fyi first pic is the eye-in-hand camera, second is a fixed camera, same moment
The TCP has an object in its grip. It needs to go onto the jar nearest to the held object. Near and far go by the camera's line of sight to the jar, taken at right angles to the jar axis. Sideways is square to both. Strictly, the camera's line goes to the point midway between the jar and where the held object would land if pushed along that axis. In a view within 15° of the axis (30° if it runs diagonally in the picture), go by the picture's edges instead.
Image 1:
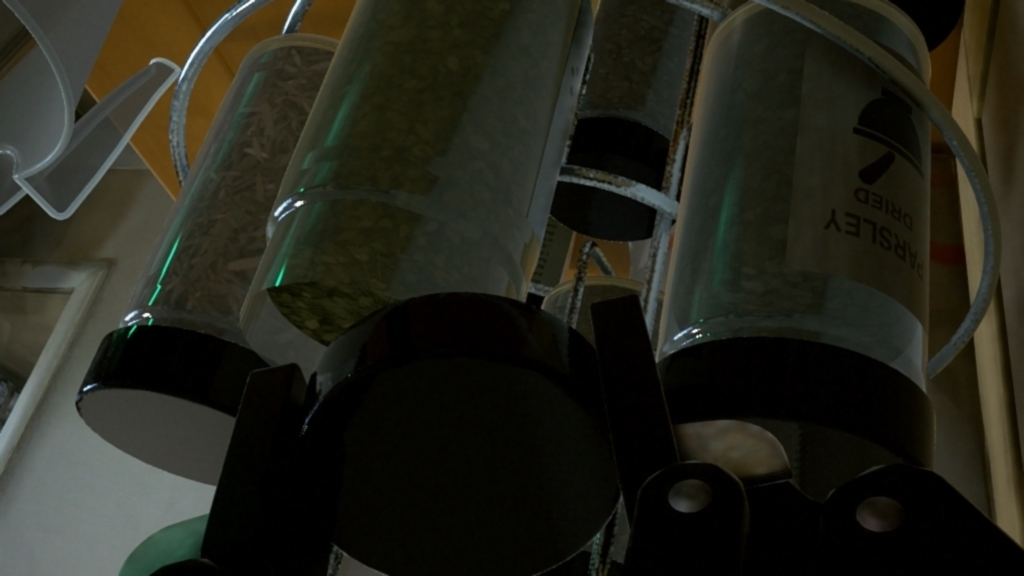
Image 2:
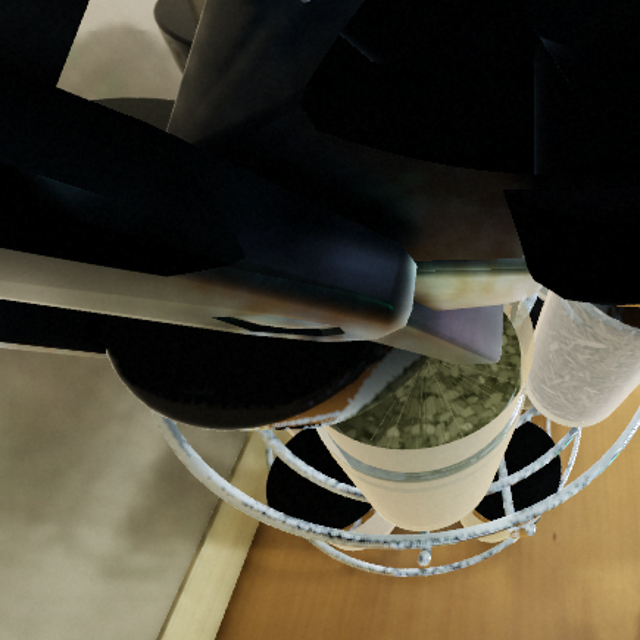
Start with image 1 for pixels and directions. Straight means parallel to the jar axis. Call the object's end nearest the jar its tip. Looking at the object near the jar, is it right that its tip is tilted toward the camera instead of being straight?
No
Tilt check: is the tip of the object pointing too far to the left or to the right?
left
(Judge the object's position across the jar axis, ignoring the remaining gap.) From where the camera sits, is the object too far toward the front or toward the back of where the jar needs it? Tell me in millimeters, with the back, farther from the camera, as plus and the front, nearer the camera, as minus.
-3.4 mm
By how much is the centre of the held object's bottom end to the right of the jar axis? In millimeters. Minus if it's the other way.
+15.9
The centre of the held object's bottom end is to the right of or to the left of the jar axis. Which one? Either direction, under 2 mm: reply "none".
right
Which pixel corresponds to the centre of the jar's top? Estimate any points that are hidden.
(381, 313)
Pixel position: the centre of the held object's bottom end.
(462, 418)
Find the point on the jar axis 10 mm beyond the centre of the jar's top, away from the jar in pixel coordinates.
(363, 369)
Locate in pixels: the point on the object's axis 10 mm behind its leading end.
(460, 467)
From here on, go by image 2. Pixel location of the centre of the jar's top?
(424, 354)
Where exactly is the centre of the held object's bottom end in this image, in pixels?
(323, 281)
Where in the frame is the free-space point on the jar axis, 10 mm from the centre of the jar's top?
(422, 327)
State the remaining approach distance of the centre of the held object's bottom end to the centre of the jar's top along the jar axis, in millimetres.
14.7 mm
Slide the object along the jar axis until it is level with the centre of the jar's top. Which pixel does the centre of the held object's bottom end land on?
(341, 327)
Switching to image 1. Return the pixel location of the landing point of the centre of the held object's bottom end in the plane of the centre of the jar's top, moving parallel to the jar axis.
(484, 332)
